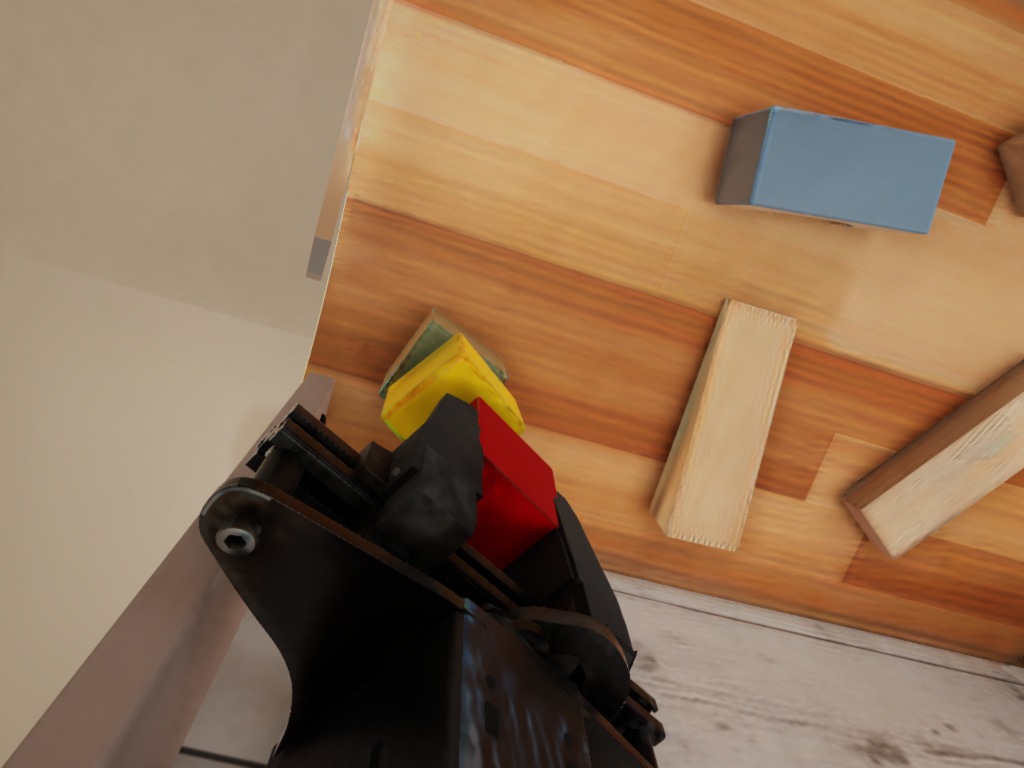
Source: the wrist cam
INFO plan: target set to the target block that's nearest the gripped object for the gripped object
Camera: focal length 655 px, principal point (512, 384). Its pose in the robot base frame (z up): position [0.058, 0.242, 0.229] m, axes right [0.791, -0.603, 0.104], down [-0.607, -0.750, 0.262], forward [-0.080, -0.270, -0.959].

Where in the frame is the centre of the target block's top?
(454, 424)

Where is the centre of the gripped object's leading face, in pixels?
(477, 464)

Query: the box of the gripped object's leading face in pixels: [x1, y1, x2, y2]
[400, 394, 552, 528]

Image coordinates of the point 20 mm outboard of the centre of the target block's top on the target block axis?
(456, 450)

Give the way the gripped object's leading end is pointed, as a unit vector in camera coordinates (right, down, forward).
[-0.03, -0.38, 0.92]

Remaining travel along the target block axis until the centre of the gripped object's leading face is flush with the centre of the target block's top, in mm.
8 mm

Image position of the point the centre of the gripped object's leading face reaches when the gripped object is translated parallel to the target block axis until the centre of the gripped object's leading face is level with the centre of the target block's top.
(475, 454)

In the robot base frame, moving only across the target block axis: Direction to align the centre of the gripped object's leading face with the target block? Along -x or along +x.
+x

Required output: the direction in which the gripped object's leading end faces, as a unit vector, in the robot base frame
[0.13, 0.06, -0.99]

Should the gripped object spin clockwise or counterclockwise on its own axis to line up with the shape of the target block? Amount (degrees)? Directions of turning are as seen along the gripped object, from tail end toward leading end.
5° clockwise

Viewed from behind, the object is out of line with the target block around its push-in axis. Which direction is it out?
Counterclockwise

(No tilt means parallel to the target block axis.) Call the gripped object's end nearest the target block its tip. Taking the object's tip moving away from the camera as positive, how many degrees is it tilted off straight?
-7°

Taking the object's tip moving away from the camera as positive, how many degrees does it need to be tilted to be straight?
7°

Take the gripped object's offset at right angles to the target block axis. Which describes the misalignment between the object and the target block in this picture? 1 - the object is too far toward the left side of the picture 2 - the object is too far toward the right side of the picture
2

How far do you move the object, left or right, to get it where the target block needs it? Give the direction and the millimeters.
5 mm left

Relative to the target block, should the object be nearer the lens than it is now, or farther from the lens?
Nearer

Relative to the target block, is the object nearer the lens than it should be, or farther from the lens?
Farther

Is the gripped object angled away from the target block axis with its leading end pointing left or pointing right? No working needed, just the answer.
right

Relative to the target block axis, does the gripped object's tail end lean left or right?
left

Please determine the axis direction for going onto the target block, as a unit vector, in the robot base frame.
[0.00, 0.00, -1.00]
